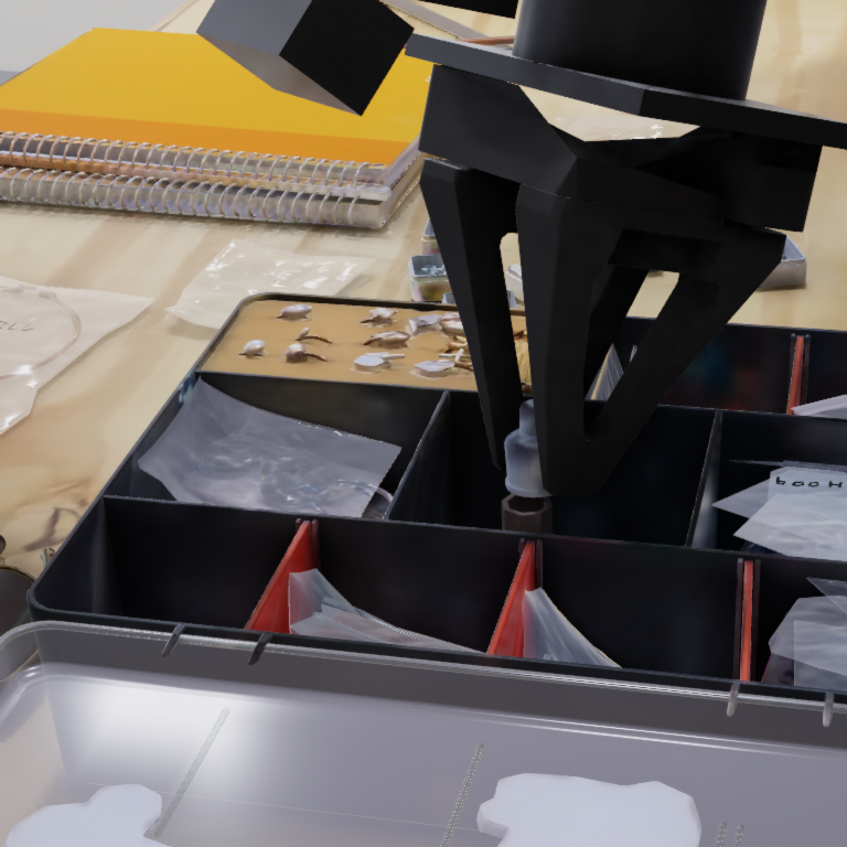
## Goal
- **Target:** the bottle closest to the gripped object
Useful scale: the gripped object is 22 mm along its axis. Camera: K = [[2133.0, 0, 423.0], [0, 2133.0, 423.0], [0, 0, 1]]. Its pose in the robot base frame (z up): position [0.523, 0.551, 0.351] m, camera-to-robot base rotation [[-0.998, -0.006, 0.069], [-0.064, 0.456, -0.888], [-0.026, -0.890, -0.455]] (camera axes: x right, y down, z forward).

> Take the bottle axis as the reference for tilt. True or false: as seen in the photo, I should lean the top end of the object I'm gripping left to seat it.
False
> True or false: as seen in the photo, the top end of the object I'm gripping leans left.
True
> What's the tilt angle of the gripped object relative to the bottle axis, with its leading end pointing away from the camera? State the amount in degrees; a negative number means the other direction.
-4
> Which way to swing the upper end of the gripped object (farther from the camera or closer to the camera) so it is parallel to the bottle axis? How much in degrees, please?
closer, 4°
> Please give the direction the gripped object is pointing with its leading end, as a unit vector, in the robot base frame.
[-0.06, 0.07, -1.00]
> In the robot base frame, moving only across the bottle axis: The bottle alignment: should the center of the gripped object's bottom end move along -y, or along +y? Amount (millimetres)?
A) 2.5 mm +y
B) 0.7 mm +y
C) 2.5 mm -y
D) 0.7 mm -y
A
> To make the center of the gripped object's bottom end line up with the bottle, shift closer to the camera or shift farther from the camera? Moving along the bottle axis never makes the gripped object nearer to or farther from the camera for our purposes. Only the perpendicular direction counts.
closer
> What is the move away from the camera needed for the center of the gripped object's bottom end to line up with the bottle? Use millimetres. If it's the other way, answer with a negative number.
-2.5
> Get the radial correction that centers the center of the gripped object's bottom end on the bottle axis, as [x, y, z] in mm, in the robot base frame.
[3.0, 2.5, 0.0]
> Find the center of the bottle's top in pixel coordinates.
[526, 503]
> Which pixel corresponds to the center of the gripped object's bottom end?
[539, 483]
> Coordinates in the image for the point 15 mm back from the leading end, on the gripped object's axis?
[535, 428]
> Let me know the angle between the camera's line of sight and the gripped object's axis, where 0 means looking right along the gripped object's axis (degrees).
65°
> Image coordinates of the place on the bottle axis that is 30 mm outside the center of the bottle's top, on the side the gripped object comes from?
[526, 395]
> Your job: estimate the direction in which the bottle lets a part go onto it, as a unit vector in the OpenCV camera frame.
[0.03, 0.89, 0.45]
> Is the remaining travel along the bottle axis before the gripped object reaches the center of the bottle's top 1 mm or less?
no
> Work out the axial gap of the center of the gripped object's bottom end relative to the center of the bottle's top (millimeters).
4.2 mm
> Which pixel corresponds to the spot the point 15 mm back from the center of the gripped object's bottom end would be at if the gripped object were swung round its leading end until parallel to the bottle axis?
[538, 430]
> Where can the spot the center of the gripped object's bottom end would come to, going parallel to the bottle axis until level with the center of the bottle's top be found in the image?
[539, 498]
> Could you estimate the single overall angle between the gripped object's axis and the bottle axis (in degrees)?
5°
